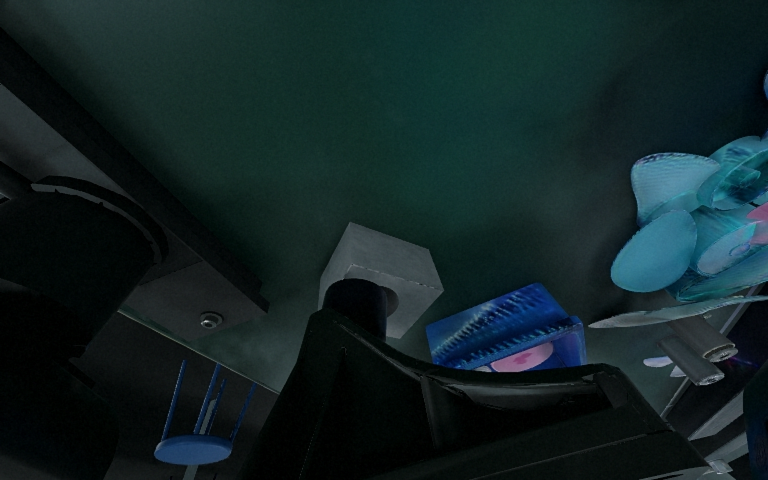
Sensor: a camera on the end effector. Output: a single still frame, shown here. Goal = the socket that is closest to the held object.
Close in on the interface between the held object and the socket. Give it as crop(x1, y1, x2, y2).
crop(290, 170, 470, 350)
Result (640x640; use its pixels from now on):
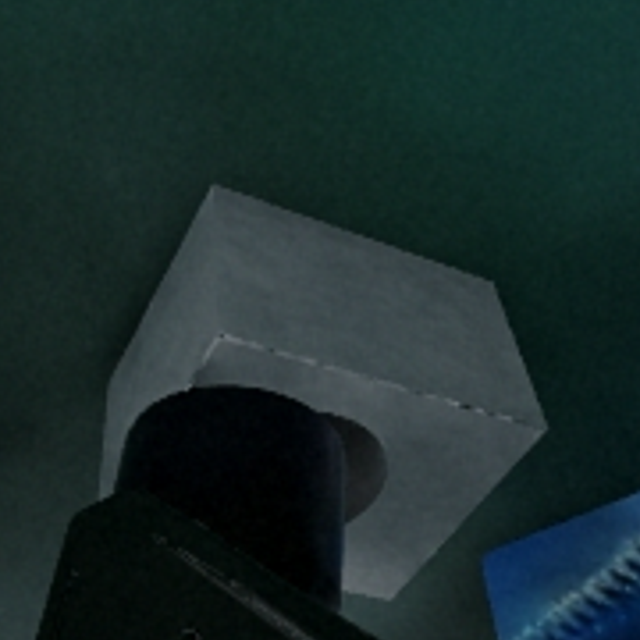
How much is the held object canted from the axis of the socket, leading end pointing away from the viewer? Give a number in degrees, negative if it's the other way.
-5
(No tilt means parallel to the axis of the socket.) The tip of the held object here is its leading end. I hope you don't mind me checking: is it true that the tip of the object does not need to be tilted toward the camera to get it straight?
Yes
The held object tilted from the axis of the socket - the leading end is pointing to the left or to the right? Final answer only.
right
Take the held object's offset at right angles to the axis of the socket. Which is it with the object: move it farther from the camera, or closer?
Move it farther from the camera, 25.0 mm.
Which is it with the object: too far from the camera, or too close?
Too close to the camera, 25.0 mm.
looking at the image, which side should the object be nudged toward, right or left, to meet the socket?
right
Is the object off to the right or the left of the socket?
It's off to the left.
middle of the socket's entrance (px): [288, 480]
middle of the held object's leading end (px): [235, 452]
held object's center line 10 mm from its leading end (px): [229, 504]
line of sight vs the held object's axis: 56°
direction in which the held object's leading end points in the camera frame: [0.04, -0.68, 0.73]
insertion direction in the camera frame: [-0.12, -0.62, 0.78]
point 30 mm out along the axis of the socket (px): [302, 622]
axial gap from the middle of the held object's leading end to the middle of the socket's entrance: 12.5 mm
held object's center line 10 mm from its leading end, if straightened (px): [238, 501]
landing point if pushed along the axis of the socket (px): [233, 397]
